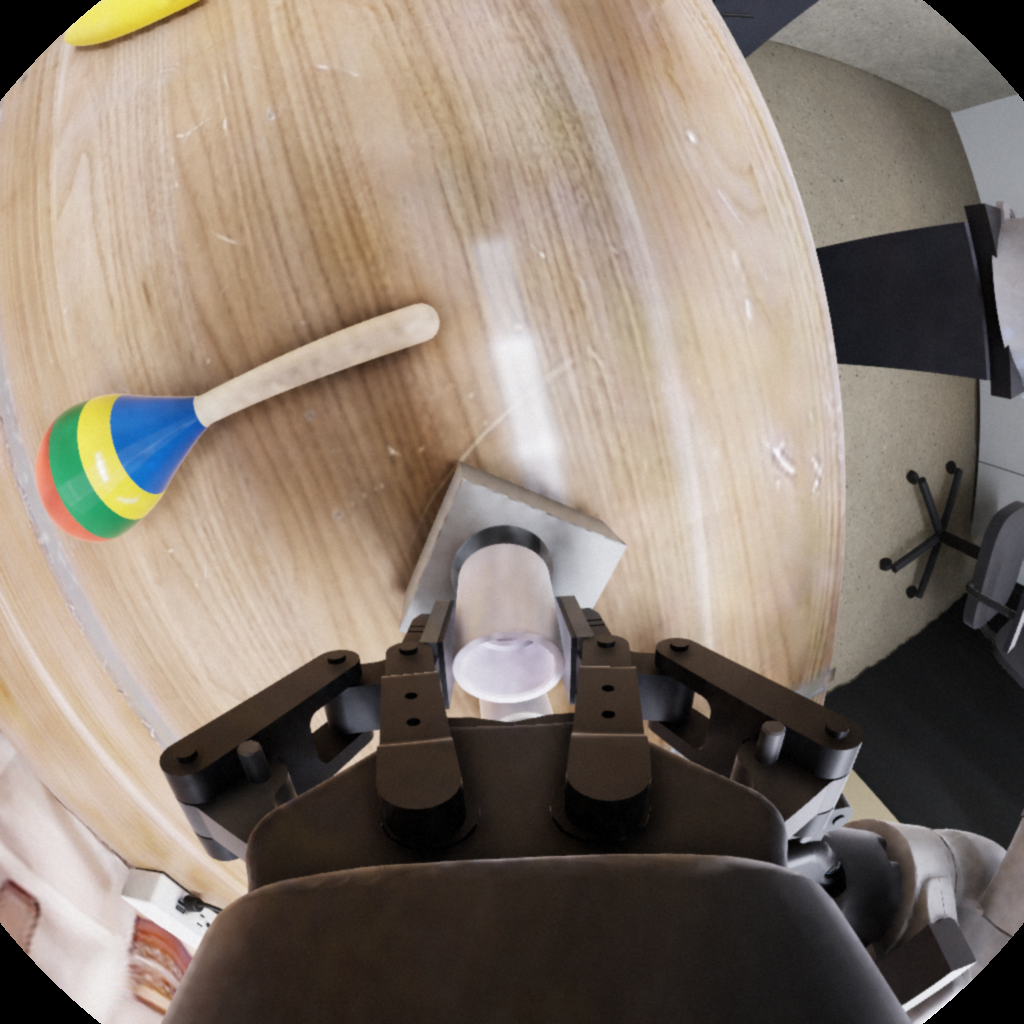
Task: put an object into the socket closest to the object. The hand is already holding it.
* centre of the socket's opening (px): [502, 574]
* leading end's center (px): [504, 580]
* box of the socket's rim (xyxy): [451, 525, 553, 618]
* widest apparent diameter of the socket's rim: 103 px
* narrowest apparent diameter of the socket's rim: 92 px
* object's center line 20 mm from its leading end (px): [505, 617]
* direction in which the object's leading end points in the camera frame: [-0.05, -0.50, 0.87]
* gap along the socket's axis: 5.5 mm
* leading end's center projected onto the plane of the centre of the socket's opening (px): [502, 574]
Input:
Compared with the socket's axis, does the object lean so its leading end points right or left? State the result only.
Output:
right
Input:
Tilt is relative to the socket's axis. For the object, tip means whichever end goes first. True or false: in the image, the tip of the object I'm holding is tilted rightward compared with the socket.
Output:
True
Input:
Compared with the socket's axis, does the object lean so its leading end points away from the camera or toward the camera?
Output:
toward
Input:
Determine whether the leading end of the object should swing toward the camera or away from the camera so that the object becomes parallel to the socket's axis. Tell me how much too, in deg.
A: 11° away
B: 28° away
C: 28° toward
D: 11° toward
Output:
A
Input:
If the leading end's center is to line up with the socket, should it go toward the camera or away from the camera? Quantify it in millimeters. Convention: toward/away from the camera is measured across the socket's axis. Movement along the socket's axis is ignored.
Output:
0.0 mm
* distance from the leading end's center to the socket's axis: 0.2 mm
